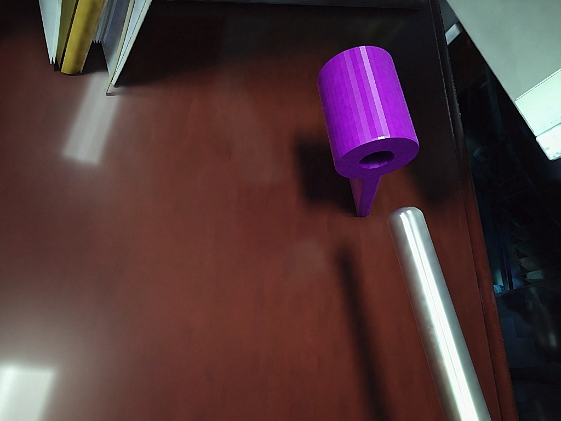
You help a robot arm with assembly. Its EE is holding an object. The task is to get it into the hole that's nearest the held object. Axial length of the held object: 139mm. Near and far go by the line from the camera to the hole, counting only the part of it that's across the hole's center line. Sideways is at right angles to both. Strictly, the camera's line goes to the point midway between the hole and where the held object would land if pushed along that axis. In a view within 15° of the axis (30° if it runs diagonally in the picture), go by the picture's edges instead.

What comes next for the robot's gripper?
Move the object 3.4 mm left and 2.2 mm away from the camera. Then push it straight in.
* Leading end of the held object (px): (402, 210)
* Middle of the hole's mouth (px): (376, 160)
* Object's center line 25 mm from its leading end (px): (429, 297)
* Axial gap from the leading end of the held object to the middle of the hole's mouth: 18.6 mm
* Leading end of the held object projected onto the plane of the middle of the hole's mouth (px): (386, 154)
